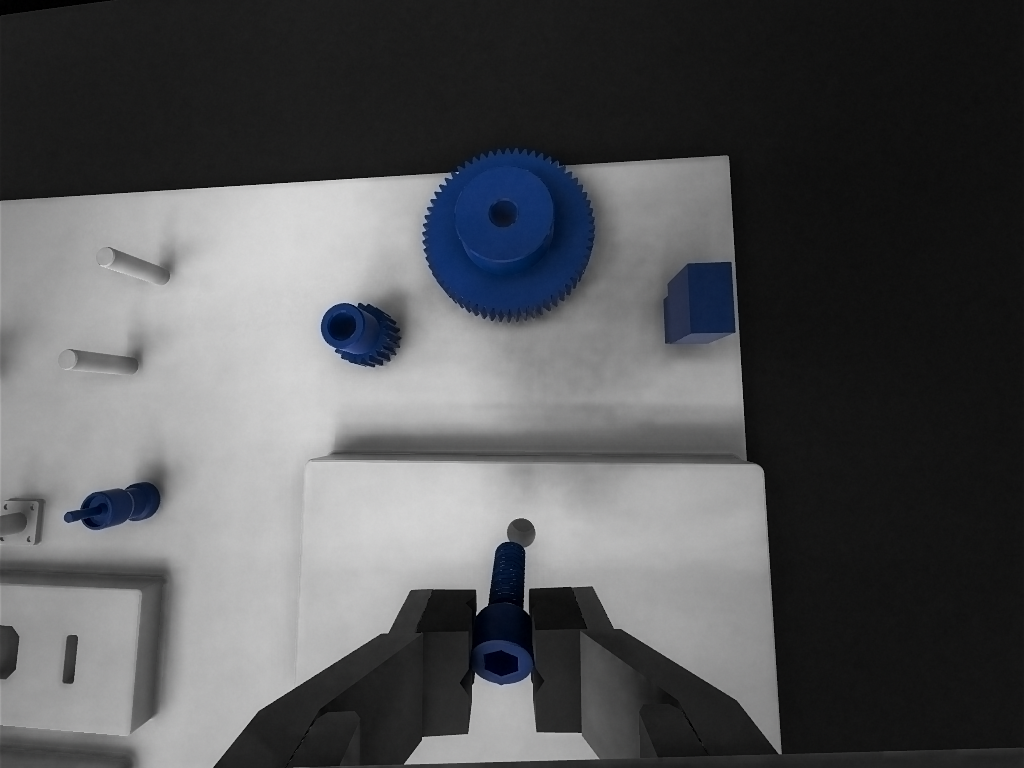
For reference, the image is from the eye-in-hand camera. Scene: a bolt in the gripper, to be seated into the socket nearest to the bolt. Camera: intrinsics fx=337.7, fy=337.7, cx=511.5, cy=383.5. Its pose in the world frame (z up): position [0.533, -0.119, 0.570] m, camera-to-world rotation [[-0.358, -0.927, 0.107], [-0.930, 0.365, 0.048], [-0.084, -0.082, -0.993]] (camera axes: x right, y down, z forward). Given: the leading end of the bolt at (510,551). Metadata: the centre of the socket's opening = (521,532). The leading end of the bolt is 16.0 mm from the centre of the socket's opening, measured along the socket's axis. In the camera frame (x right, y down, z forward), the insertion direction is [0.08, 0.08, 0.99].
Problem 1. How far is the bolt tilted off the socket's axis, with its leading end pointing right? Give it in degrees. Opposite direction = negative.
-5
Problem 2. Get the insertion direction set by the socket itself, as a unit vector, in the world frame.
[0.00, 0.00, -1.00]
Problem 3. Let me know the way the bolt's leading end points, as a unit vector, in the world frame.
[0.37, -0.13, -0.92]
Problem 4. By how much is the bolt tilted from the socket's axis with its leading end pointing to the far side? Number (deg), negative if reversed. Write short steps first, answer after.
If it were straight, the bolt would be seen about 22° from end-on
It's seen about 45° from end-on
Its rear end leans 45 - 22 = 23° to the far side, so its leading end points to the near side
Final answer: -23
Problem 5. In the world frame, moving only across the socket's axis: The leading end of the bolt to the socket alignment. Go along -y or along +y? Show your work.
Move right ≈ 2.1 mm, along [-0.53, -0.85, 0.00]
Move to the far side ≈ 0.0 mm, along [-0.85, 0.53, 0.00]
y: 2.1 × -0.85 + 0.0 × 0.53 = -1.8 mm
Final answer: -y
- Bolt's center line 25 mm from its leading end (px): (502,647)
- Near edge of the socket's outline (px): (523,518)
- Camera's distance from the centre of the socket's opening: 11.9 cm
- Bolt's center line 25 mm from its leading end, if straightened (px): (499,603)
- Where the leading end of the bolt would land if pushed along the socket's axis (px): (514,531)
